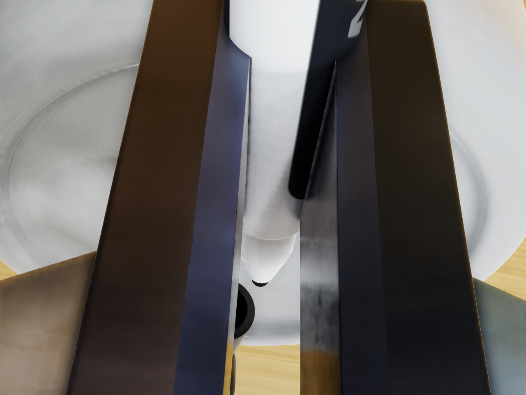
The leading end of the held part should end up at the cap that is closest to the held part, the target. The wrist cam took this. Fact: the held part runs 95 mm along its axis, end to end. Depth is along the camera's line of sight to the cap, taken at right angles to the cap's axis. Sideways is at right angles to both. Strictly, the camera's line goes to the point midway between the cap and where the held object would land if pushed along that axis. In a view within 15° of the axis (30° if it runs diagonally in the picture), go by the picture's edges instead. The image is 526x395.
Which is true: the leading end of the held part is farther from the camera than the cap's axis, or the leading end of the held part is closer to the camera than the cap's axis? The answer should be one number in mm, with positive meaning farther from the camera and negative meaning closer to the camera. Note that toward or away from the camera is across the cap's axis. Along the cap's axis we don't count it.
+3
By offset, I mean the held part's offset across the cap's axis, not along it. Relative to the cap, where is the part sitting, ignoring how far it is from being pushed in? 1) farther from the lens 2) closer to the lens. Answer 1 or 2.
1
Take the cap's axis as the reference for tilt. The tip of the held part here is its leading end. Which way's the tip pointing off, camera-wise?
Away from the camera.
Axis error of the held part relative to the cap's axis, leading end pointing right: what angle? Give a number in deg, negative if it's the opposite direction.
+10
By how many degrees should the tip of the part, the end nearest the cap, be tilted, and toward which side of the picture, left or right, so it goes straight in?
10° to the left
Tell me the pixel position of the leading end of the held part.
(259,283)
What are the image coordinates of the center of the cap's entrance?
(222,306)
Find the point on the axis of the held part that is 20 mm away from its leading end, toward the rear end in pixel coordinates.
(269,206)
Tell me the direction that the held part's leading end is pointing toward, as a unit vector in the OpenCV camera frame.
[-0.06, 0.54, 0.84]
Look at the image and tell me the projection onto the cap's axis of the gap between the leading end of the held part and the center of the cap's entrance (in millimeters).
6
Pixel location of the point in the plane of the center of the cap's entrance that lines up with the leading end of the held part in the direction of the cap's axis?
(248,302)
